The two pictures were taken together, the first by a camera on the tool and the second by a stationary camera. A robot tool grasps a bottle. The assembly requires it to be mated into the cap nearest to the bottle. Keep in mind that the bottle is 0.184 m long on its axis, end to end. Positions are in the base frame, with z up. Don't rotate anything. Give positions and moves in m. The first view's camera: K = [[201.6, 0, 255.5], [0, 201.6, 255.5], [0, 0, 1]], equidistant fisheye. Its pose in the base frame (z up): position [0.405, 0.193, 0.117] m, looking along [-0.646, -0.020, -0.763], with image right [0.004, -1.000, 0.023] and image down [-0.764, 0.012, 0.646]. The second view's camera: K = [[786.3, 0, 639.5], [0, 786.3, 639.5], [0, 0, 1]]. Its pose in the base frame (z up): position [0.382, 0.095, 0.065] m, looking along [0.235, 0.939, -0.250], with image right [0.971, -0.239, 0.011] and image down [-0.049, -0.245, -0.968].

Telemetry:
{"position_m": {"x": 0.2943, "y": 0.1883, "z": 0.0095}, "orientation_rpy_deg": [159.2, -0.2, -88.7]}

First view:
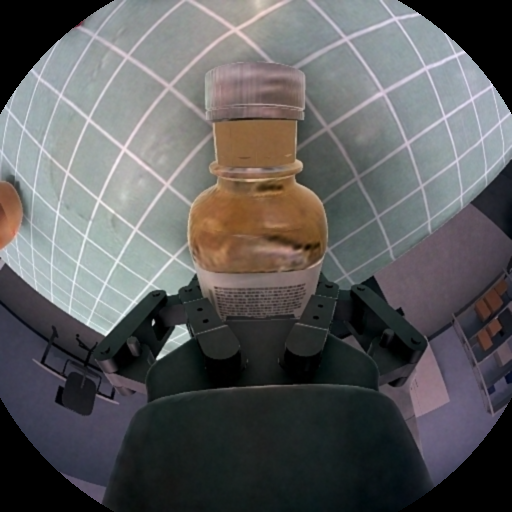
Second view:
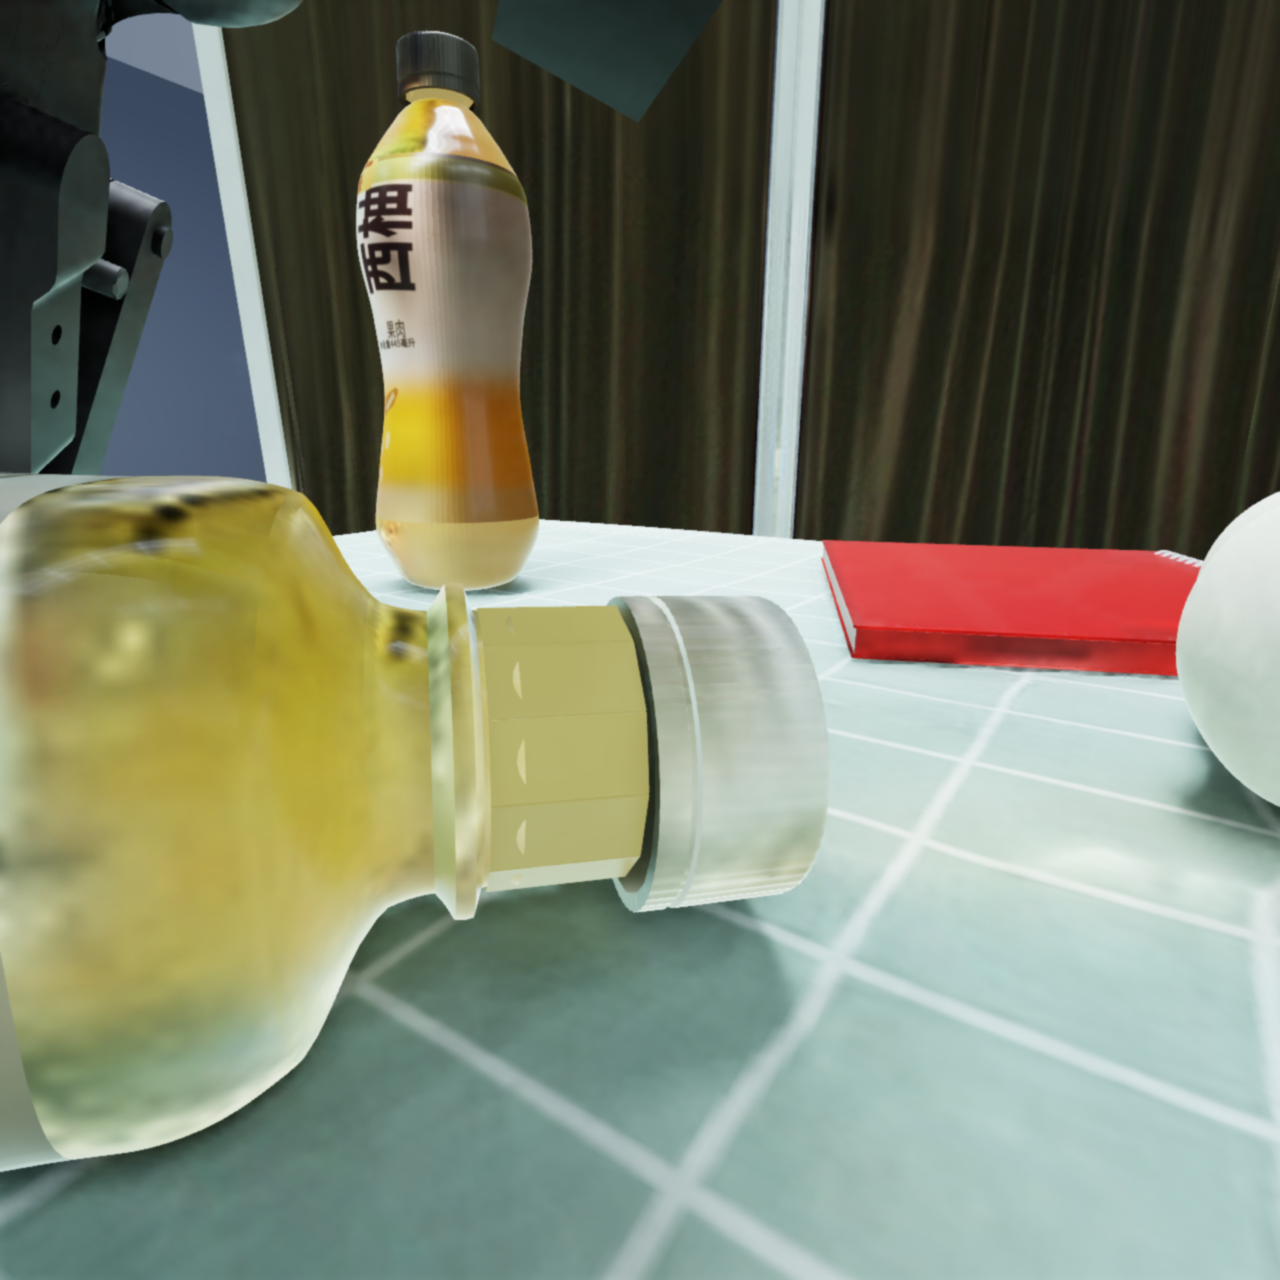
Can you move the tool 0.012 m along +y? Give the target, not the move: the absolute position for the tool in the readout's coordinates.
{"x": 0.2943, "y": 0.2003, "z": 0.0095}

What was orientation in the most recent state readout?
[159.2, -0.2, -88.7]
